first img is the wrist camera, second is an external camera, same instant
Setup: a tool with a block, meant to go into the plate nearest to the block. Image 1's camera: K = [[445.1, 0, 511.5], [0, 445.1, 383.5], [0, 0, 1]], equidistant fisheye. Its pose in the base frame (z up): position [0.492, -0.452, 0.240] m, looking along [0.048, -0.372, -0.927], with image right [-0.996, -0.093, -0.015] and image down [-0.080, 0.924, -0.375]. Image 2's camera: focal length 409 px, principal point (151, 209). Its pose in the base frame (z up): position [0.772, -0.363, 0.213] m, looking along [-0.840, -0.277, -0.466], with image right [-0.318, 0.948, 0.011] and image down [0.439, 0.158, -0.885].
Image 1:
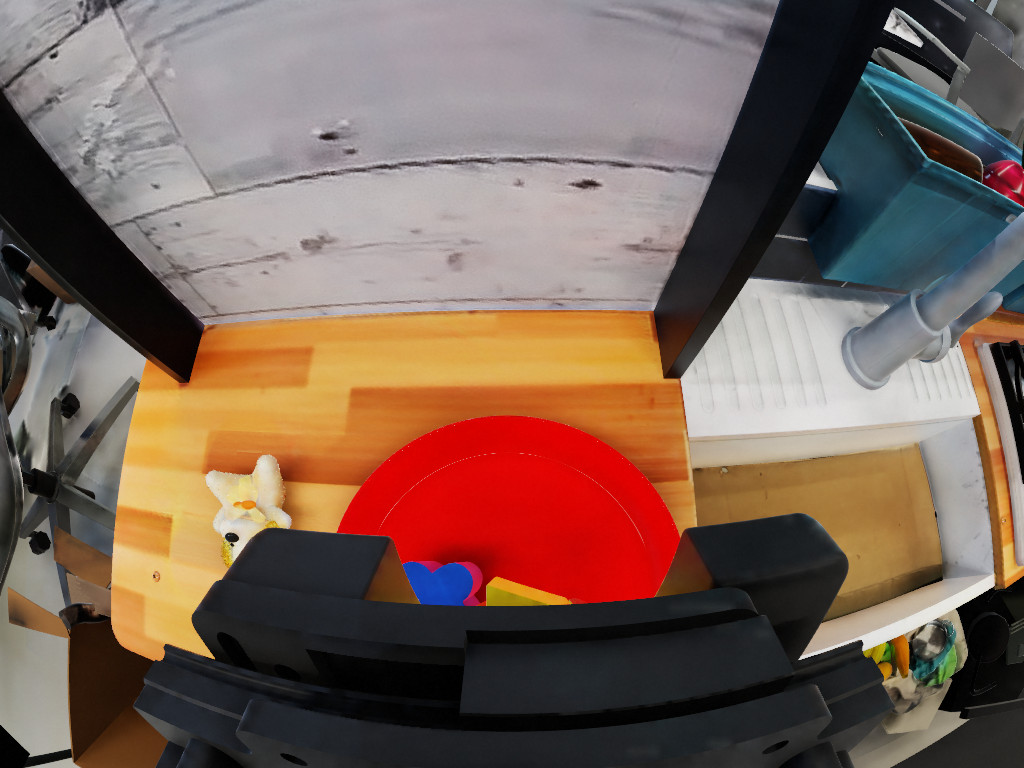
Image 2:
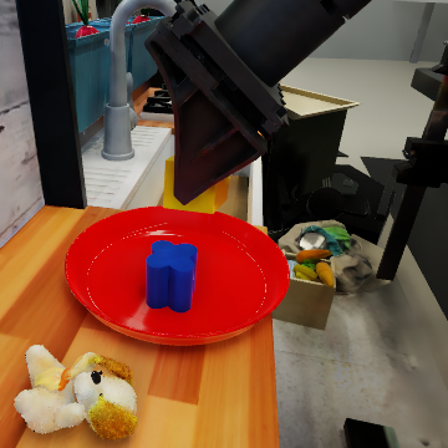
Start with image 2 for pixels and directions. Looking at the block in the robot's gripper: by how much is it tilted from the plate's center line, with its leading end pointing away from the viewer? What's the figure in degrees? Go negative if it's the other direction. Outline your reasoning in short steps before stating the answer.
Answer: If it were straight, the block would be seen about 63° from end-on
It's seen about 62° from end-on
Its back end leans 63 - 62 = 1° toward the viewer, so its leading end points away from the viewer
Answer: +1

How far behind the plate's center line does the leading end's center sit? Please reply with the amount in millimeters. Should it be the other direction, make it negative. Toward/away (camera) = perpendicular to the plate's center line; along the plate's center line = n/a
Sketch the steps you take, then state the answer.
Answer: Leading end at (195, 203), plate at (175, 255)
Gap along the axis ≈ 44.3 mm
Pushed straight in, it lands at (192, 250)
Its miss has a component of 6.2 px away from the viewer
Scale that way ≈ 0.66 px/mm
Offset = 6.2 / 0.66 = 9.4 mm
Answer: +9.4
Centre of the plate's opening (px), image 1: (505, 595)
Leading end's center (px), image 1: (531, 635)
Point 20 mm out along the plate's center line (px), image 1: (504, 599)
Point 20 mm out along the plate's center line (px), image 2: (176, 234)
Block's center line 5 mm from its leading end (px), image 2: (196, 198)
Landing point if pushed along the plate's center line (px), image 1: (529, 619)
